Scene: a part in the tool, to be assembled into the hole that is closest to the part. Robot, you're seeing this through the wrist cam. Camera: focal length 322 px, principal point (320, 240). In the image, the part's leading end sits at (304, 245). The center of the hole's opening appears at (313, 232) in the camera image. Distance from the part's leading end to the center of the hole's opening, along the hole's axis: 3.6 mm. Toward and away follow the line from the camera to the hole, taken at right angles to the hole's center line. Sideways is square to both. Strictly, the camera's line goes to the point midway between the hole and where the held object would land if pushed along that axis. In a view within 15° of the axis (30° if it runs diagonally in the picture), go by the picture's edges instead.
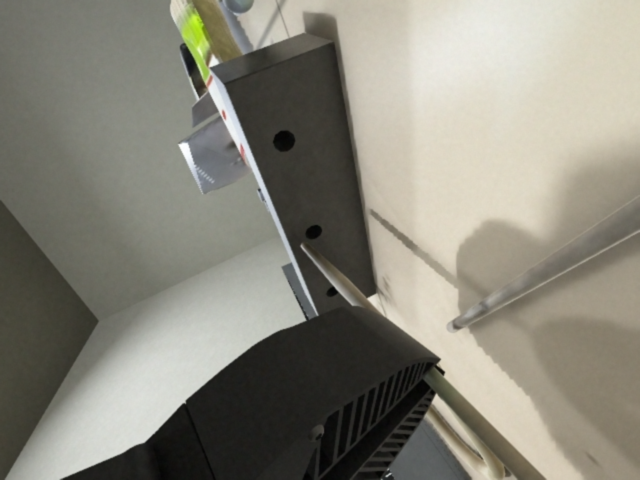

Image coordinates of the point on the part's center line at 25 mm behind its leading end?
(328, 270)

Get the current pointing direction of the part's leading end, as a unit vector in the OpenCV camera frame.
[-0.47, -0.44, 0.77]

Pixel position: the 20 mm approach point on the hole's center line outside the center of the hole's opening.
(330, 255)

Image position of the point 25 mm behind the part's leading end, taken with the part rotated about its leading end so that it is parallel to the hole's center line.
(325, 277)

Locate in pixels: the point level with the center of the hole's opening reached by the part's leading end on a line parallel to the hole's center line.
(301, 240)

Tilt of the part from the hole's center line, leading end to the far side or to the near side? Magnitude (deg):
5° to the far side

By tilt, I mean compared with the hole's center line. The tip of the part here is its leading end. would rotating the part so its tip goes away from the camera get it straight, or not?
no

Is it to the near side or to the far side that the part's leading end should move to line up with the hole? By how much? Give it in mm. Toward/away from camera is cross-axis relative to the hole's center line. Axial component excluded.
0 mm

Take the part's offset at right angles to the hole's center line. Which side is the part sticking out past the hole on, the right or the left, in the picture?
left

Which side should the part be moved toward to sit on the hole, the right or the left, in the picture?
right

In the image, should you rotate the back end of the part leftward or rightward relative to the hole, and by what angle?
Leftward, 7°

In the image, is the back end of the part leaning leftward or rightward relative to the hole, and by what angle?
Rightward, 7°
